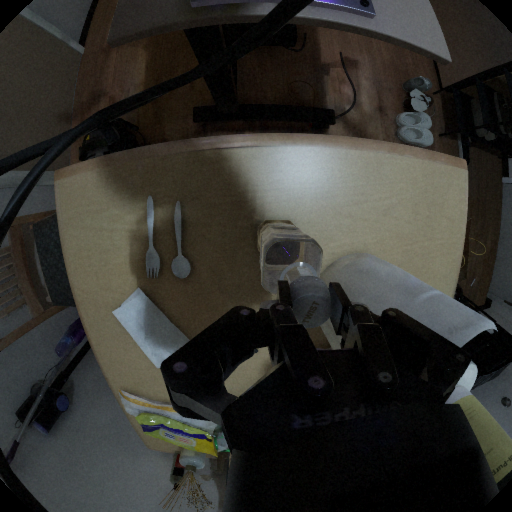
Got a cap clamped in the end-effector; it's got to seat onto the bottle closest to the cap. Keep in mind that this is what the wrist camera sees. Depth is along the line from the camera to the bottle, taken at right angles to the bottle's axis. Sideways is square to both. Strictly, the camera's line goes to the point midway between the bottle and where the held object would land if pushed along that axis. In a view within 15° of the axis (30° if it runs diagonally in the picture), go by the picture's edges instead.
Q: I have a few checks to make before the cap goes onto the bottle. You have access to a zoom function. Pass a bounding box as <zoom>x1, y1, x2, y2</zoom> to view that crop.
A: <zoom>270, 230, 370, 330</zoom>
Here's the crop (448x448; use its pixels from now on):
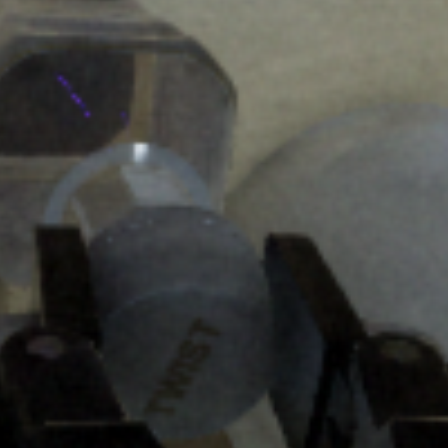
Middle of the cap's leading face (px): [166, 289]
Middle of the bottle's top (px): [150, 270]
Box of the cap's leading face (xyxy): [70, 205, 262, 365]
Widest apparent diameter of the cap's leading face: 194 px
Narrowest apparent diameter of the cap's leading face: 157 px
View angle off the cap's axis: 35.1 degrees
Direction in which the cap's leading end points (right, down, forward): [0.07, -0.42, 0.91]
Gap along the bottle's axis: 6.4 mm
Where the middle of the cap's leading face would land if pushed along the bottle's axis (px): [158, 273]

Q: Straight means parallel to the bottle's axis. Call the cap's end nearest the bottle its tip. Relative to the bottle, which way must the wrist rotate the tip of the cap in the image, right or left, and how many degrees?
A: Left, 8.7 degrees

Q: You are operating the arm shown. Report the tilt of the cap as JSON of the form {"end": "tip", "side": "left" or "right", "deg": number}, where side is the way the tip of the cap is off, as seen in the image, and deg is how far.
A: {"end": "tip", "side": "right", "deg": 8.7}

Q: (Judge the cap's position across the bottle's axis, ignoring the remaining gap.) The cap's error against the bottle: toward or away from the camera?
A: Away

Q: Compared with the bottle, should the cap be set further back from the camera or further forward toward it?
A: Further forward
